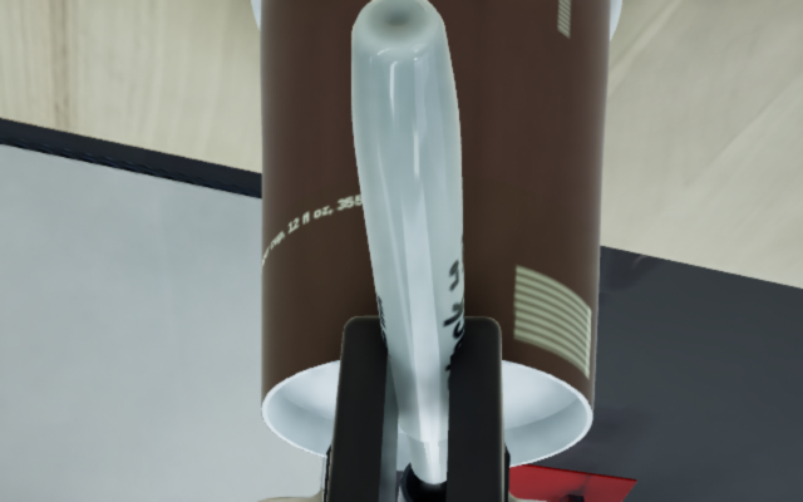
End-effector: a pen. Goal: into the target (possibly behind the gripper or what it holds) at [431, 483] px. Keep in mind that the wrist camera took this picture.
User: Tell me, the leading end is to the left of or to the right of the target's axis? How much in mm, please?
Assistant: left, 0.5 mm
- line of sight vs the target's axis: 18°
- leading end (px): (434, 460)

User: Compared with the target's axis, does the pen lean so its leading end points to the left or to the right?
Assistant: right

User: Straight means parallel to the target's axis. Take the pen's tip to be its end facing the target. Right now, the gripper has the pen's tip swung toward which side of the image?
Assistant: Right
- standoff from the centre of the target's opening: 8.9 mm
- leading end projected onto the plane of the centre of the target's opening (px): (431, 475)
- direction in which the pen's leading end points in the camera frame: [0.06, 0.52, 0.85]

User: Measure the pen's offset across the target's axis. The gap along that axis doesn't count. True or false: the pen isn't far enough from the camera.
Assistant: False
